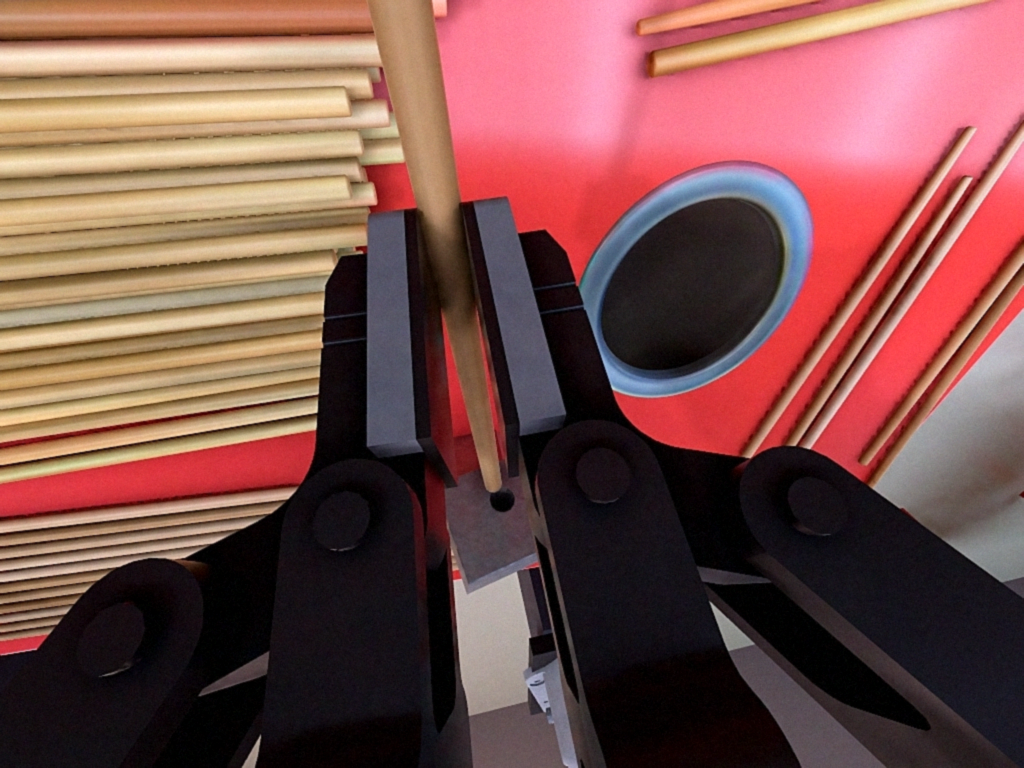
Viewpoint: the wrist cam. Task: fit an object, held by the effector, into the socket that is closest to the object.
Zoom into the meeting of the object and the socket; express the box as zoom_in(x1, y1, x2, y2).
zoom_in(450, 440, 550, 540)
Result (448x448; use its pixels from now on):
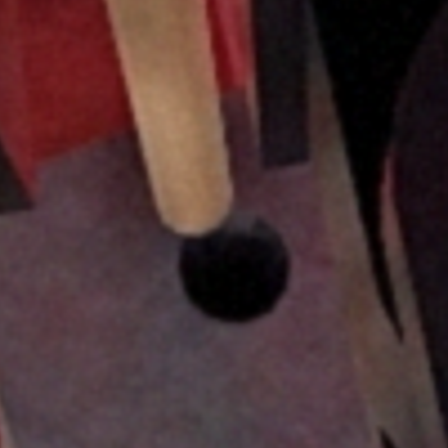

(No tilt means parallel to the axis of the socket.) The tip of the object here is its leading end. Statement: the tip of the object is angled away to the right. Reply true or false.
true

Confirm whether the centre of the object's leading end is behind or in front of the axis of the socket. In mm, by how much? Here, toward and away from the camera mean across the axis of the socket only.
behind, 4.2 mm

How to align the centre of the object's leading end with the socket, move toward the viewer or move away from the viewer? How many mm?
toward, 4.2 mm

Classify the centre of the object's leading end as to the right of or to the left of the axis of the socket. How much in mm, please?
left, 4.9 mm

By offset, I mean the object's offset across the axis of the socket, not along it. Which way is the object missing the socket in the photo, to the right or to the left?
It's missing it to the left.
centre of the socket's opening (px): (234, 265)
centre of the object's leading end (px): (194, 199)
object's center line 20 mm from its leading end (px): (178, 117)
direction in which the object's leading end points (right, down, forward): [0.03, 0.53, 0.85]
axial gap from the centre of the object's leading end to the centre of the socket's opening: 2.1 mm
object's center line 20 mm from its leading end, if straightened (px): (211, 119)
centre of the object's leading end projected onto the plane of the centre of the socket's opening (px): (192, 206)
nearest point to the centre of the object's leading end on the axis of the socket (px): (236, 258)
